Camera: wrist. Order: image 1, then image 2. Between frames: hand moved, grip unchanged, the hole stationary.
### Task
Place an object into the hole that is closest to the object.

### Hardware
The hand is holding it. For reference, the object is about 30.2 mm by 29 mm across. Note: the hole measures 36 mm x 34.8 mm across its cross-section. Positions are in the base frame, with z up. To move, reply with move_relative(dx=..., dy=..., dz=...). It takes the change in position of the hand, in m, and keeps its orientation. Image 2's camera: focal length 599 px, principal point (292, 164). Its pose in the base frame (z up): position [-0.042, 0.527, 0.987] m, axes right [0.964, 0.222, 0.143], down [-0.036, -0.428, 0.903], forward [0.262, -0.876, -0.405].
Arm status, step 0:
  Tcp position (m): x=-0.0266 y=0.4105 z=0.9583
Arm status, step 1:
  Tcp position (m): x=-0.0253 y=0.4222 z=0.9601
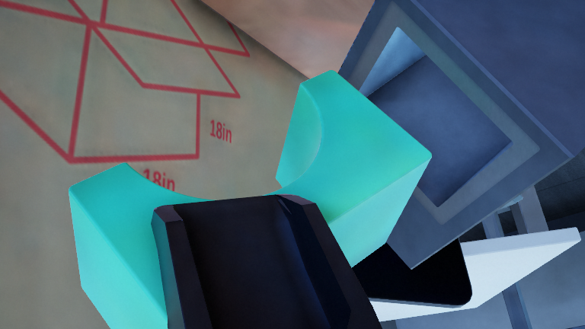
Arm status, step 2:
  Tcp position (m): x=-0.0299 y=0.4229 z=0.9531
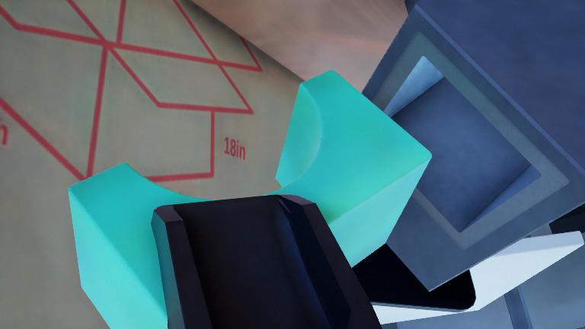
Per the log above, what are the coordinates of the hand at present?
x=-0.0299 y=0.4229 z=0.9531

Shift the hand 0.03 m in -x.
move_relative(dx=-0.0300, dy=0.0000, dz=0.0000)
